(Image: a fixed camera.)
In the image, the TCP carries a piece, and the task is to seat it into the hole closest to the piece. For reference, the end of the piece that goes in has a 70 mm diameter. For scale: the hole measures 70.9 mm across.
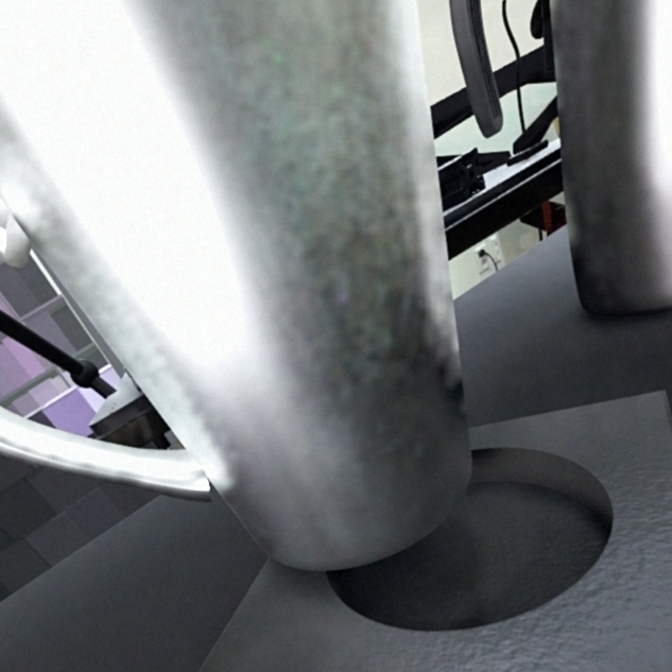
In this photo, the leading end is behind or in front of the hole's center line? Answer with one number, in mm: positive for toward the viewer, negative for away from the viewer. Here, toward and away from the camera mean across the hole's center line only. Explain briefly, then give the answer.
Leading end at (354, 491), hole at (445, 523)
Gap along the axis ≈ 8.2 mm
Pushed straight in, it lands at (363, 511)
Its miss has a component of 40.3 px away from the viewer
Scale that way ≈ 1.98 px/mm
Offset = 40.3 / 1.98 = 20.4 mm
Final answer: -20.4
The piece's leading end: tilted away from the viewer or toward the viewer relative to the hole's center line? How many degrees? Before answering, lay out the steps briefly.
If it were straight, the piece would be seen about 60° from end-on
It's seen about 56° from end-on
Its back end leans 60 - 56 = 4° toward the viewer, so its leading end points away from the viewer
Final answer: 4° away
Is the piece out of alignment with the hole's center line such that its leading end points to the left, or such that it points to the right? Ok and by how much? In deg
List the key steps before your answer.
Leading end at (354, 491)
50 mm back along its center line: (290, 339)
If it were straight, that would be at (283, 340)
The difference has a component of 7.8 px to the right
At about 4.01 px/mm, that's 7.8 / 4.01 = 1.9 mm
Its back end leans asin(1.9 / 50) = 2° that way, so its leading end points to the left
Final answer: 2° left
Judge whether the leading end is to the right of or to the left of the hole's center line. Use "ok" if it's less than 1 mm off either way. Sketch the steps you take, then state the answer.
Leading end at (354, 491), hole at (445, 523)
Gap along the axis ≈ 8.2 mm
Pushed straight in, it lands at (363, 511)
Its miss has a component of 70.7 px to the left
Scale that way ≈ 3.51 px/mm
Offset = 70.7 / 3.51 = 20.1 mm
Final answer: left
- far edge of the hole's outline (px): (413, 465)
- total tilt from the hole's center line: 4°
